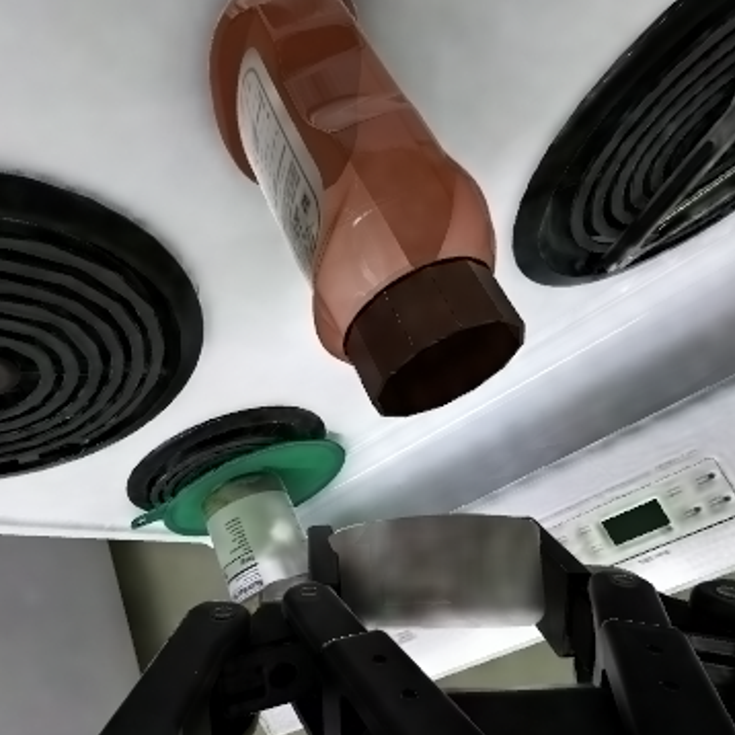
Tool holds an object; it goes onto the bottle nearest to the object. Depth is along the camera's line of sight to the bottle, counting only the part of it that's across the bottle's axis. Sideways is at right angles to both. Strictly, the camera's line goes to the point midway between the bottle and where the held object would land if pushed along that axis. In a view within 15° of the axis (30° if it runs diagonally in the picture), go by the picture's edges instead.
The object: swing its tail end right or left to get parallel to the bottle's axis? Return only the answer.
right
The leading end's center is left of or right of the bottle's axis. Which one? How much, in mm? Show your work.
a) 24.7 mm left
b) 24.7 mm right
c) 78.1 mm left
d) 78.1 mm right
Leading end at (428, 534), bottle at (448, 373)
Gap along the axis ≈ 40.8 mm
Pushed straight on, it lands at (368, 408)
Its miss has a component of 86.5 px left
Scale that way ≈ 3.5 px/mm
Offset = 86.5 / 3.5 = 24.7 mm
Answer: a
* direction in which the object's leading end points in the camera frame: [-0.02, -0.95, 0.31]
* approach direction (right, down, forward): [-0.34, -0.86, 0.38]
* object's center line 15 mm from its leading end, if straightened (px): (453, 587)
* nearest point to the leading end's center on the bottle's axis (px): (517, 497)
